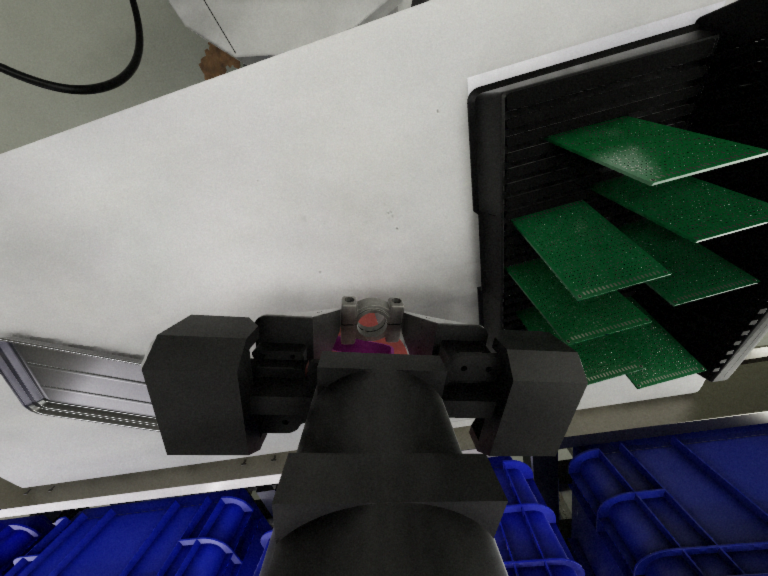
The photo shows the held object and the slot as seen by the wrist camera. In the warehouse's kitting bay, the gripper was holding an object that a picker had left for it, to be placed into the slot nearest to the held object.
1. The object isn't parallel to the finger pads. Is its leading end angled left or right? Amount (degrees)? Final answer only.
1 degree left
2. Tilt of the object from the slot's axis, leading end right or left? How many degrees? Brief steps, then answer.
Leading end at (369, 339)
30 mm back along its center line: (372, 309)
If it were straight, that would be at (378, 310)
The difference has a component of 6.0 px left
At about 1.27 px/mm, that's 6.0 / 1.27 = 4.7 mm
Its back end leans asin(4.7 / 30) = 9° that way, so its leading end points right
=> 9 degrees right
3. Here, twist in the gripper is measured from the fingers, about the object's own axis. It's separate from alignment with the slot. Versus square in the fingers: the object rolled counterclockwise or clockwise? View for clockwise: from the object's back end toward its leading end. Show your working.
Across its leading end, its midline runs from (340, 340) to (396, 338)
Square in the fingers, that would run from (341, 337) to (397, 340)
So it's rolled about 7° counterclockwise
=> counterclockwise
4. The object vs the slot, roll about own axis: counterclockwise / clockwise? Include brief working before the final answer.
Across its leading end, its midline runs from (340, 340) to (396, 338)
Matched to the slot, that would run from (341, 337) to (397, 341)
So it's rolled about 8° counterclockwise
=> counterclockwise
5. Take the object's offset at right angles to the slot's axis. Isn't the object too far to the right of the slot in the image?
Yes
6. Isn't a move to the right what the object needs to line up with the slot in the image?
No
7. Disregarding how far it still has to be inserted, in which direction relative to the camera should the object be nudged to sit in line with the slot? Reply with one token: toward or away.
away
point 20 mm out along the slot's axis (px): (368, 330)
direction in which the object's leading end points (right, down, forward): [-0.10, 0.88, 0.46]
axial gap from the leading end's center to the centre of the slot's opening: 15.6 mm
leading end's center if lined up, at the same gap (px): (366, 334)
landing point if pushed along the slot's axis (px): (365, 352)
